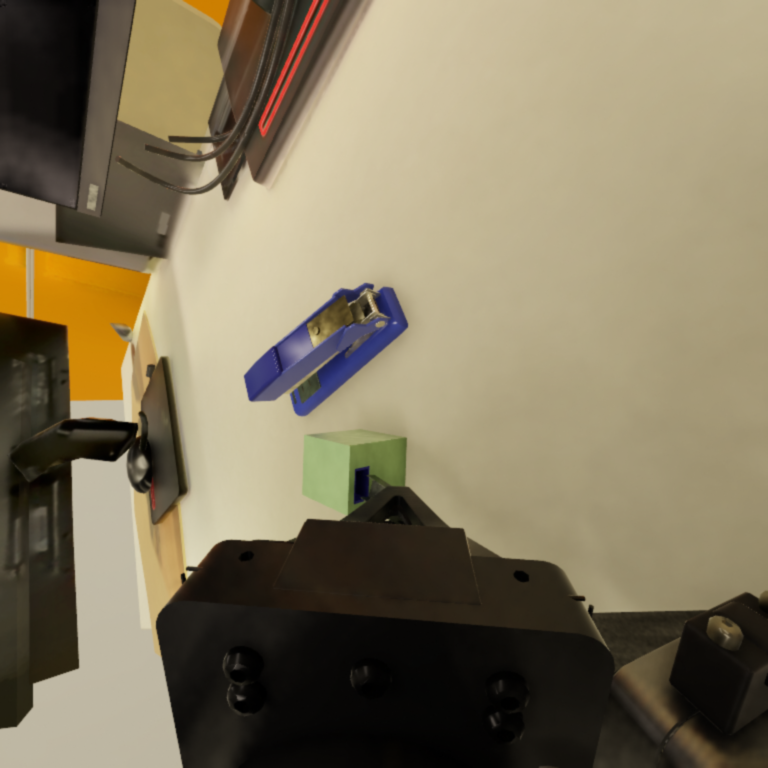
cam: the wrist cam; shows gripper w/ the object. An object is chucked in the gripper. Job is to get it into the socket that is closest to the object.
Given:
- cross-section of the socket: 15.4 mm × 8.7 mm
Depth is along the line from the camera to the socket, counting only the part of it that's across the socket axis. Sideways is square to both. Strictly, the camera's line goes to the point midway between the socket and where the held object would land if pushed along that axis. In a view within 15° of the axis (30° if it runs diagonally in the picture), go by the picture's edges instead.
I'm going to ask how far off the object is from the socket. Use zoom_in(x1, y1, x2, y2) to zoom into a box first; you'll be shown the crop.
zoom_in(330, 430, 430, 530)
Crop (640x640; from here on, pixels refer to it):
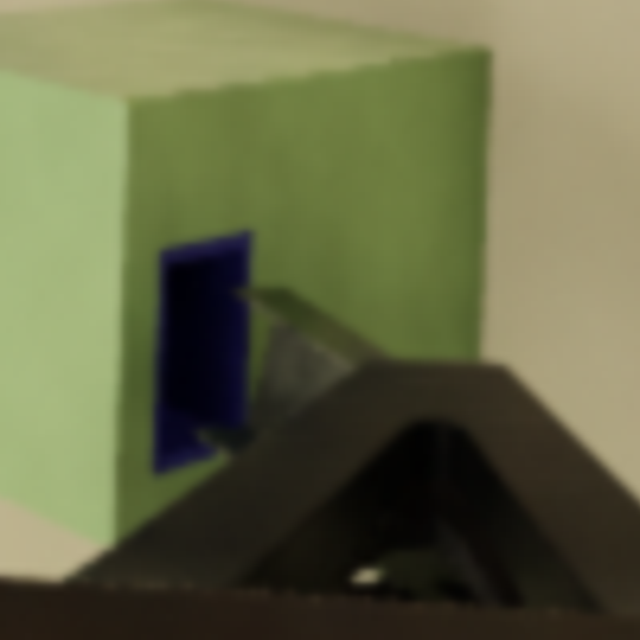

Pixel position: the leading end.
(241, 360)

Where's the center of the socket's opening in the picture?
(203, 350)

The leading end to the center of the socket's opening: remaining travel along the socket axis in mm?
4.0 mm

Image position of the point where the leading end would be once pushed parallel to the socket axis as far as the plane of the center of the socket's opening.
(207, 348)

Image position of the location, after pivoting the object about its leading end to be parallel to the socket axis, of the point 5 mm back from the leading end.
(284, 375)

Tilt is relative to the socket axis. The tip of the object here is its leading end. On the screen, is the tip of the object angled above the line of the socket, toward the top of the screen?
Yes

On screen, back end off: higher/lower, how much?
Lower, 11.0°

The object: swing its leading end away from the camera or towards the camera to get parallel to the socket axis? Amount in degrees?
Towards, 0.6 degrees

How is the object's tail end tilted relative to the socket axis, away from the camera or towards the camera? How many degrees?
Towards, 0.6 degrees

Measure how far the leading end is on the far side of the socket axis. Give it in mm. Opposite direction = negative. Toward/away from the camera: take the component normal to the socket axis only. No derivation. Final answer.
+0.3

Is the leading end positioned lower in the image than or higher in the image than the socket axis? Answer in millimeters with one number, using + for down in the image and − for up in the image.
-0.3

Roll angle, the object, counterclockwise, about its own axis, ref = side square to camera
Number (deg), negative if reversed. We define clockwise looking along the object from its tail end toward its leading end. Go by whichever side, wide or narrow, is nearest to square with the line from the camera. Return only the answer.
+26.3
